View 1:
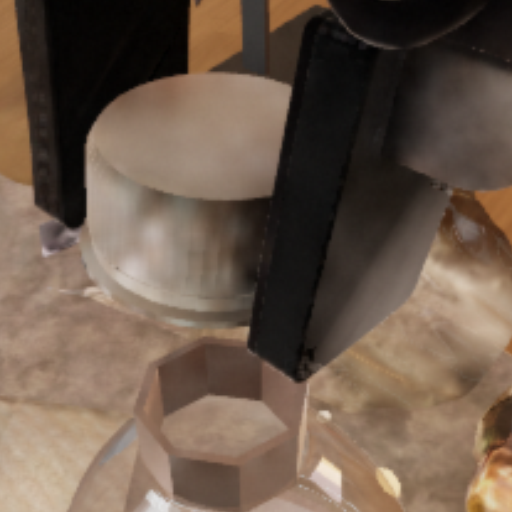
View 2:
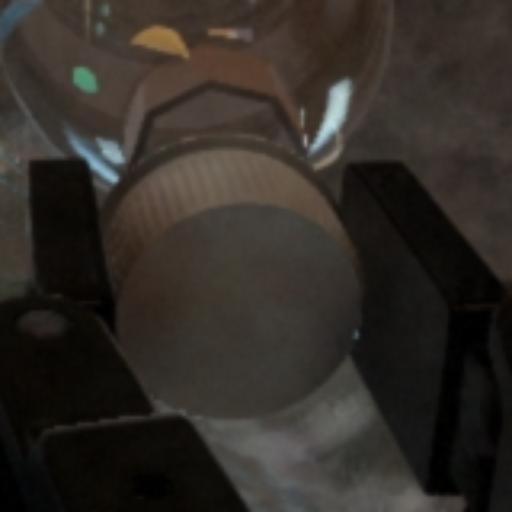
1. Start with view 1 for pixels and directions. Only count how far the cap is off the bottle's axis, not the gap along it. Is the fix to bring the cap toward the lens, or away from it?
Toward the lens, 2.8 mm.

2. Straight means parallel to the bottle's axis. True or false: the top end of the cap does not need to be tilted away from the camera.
True

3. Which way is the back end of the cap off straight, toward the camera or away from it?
Away from the camera, by 1.6°.

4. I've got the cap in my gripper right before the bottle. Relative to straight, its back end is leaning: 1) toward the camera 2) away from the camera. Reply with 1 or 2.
2

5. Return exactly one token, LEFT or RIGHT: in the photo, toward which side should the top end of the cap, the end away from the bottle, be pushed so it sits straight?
LEFT

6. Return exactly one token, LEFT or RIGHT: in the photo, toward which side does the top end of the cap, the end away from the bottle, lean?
RIGHT

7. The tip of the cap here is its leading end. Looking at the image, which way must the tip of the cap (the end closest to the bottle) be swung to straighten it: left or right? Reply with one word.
right
